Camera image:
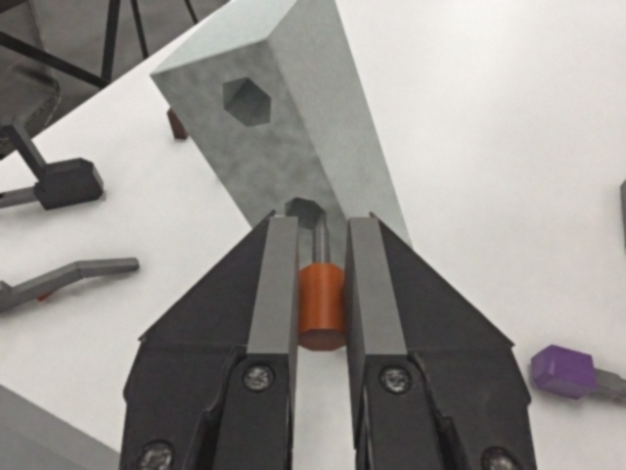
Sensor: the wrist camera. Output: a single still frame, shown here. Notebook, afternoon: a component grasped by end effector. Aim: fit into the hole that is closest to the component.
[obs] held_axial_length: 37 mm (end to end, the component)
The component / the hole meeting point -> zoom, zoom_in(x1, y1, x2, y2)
zoom_in(230, 140, 460, 370)
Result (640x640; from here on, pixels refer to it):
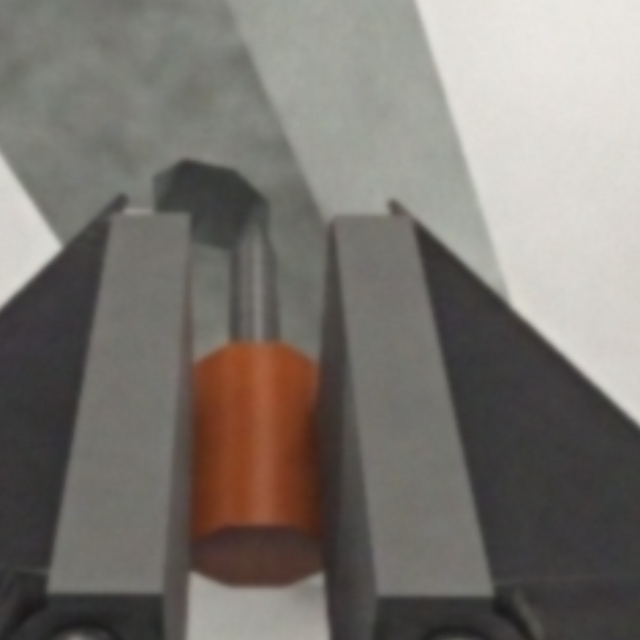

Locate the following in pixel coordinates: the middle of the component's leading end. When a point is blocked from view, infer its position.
(253, 224)

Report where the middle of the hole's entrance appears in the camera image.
(211, 207)

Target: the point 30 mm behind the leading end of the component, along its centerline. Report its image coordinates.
(257, 483)

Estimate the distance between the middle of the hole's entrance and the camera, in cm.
12.4 cm

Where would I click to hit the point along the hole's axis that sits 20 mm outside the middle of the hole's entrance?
(149, 350)

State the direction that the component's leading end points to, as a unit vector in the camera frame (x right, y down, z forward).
[0.00, -0.77, 0.64]

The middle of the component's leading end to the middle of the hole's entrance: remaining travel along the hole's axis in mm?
4.2 mm

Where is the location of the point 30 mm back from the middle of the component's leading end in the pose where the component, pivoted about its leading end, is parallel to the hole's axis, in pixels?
(157, 469)

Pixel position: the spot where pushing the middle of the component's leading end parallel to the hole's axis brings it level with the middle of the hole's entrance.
(264, 196)

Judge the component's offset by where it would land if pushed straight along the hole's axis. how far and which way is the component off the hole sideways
4.8 mm right

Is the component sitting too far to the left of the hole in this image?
No

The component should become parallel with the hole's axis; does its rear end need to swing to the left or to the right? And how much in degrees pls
left, 16 degrees

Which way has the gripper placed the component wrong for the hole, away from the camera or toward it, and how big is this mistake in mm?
Toward the camera, 5.0 mm.

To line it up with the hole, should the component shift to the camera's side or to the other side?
the other side
